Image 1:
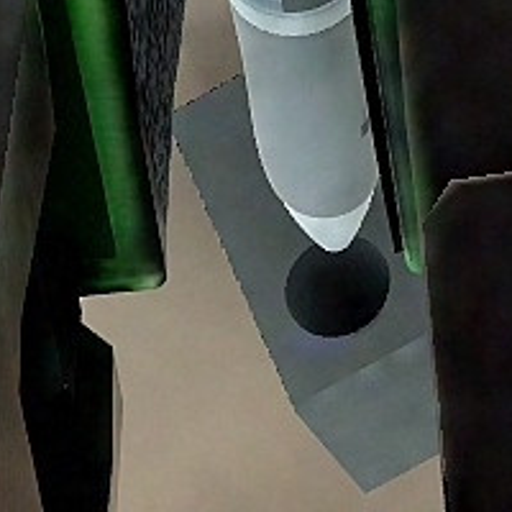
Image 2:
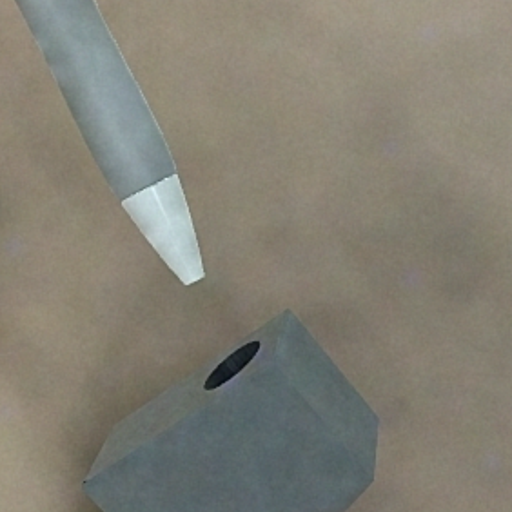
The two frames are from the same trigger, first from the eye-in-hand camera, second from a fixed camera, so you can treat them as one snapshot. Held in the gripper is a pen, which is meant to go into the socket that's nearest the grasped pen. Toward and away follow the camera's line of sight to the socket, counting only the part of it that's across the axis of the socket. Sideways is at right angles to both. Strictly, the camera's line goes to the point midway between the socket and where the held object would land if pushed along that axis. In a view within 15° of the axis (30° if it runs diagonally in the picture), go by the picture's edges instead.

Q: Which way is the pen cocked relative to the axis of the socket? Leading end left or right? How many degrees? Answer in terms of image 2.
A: Left, 14°
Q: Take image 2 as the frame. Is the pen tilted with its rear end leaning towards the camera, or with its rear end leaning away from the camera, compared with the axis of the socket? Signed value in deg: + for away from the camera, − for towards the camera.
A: 7
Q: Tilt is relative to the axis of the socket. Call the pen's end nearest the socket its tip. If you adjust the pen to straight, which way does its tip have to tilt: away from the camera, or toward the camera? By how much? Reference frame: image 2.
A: Away from the camera, 7 degrees
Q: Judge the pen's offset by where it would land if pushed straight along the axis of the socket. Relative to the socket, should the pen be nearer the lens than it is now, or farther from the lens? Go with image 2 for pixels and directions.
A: Nearer
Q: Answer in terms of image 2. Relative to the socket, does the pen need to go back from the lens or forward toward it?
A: Forward toward the lens, 1.5 mm.
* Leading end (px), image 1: (334, 236)
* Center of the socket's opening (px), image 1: (337, 285)
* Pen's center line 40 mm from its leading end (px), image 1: (305, 38)
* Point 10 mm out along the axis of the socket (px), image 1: (306, 242)
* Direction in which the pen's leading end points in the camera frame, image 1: [0.11, 0.54, 0.84]
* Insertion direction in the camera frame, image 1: [0.35, 0.57, 0.74]
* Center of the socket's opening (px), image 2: (231, 365)
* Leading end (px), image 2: (195, 280)
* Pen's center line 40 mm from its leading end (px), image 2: (72, 37)
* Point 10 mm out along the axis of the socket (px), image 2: (190, 317)
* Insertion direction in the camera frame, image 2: [0.63, 0.73, 0.27]
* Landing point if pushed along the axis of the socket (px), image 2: (250, 346)
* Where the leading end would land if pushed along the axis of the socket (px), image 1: (375, 295)
